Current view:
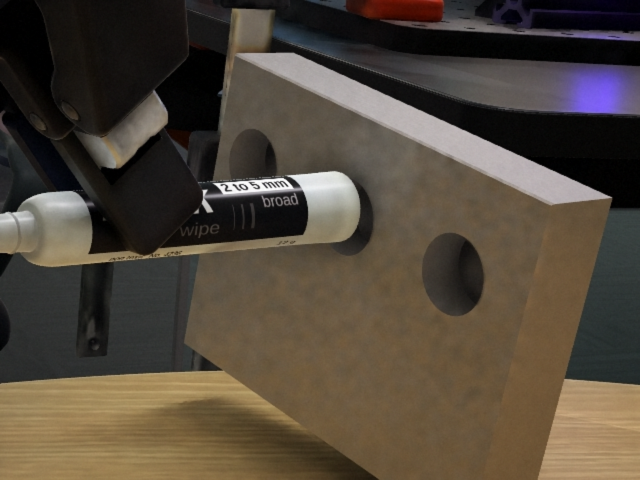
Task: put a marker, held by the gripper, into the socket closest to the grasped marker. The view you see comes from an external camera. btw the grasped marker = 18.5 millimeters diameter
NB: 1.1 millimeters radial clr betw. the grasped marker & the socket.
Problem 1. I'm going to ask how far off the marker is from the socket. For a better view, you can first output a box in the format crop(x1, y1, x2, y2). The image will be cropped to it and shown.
crop(130, 50, 430, 350)
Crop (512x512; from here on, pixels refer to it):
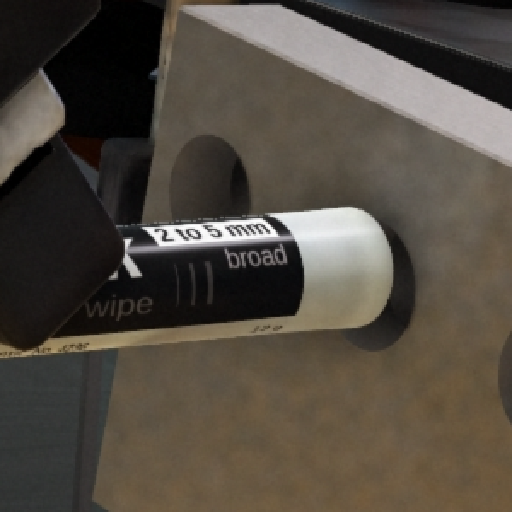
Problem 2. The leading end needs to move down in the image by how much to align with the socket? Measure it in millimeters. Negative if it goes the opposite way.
3
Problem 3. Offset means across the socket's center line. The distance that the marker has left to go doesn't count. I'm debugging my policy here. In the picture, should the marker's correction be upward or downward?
Downward
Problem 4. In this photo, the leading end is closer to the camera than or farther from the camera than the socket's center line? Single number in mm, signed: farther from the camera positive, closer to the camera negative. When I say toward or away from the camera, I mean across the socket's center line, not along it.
-1
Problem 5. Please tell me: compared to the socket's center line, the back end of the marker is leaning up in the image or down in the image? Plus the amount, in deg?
up, 1 degree
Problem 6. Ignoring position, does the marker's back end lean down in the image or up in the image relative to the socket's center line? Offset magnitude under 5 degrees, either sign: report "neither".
neither
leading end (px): (353, 267)
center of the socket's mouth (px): (368, 284)
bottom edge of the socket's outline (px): (375, 351)
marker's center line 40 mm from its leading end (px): (146, 283)
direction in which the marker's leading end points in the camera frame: [0.75, -0.07, 0.66]
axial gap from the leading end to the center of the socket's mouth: 4 mm
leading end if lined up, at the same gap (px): (351, 286)
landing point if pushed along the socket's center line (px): (371, 265)
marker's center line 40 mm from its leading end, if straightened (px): (148, 287)
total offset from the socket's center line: 3 mm
